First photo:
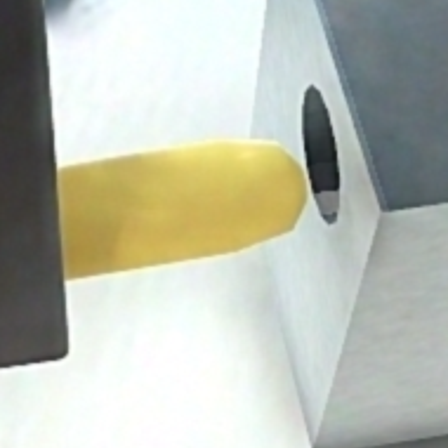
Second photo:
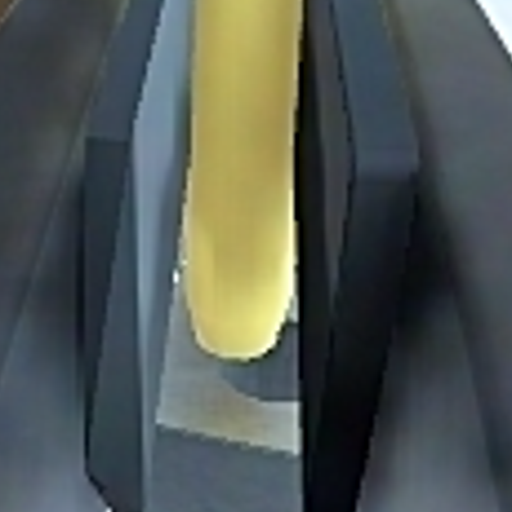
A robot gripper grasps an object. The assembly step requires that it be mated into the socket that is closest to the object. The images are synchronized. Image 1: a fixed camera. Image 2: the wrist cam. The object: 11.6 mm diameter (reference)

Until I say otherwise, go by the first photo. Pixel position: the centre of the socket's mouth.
(320, 155)

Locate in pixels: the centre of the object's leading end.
(302, 183)

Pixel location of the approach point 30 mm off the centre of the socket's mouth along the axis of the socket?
(31, 196)

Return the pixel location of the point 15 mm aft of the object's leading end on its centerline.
(154, 208)

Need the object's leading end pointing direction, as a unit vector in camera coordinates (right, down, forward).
[0.98, -0.17, 0.06]

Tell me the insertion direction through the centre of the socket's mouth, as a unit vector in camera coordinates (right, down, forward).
[0.99, -0.14, 0.07]

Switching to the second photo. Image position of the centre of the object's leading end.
(235, 345)

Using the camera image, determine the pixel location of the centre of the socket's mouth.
(278, 359)

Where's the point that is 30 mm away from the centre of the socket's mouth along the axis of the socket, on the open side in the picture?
(299, 139)

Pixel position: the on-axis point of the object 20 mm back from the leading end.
(242, 199)

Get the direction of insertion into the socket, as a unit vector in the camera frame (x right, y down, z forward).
[-0.02, 0.90, 0.43]

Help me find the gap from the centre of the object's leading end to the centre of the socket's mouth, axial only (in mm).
3.2

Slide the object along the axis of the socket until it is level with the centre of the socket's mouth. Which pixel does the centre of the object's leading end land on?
(234, 366)

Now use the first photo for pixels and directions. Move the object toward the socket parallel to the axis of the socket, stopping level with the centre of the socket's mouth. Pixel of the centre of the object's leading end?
(334, 178)

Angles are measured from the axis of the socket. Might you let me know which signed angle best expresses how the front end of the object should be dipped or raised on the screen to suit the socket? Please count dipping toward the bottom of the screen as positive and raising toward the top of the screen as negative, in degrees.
+2°

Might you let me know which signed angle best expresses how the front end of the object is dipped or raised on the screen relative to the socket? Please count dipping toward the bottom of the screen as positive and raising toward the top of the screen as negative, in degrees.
-2°

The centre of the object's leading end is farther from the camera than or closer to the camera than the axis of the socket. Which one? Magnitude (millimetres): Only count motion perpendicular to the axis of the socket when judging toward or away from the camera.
4.7 mm closer

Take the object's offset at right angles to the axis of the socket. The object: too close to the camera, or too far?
Too close
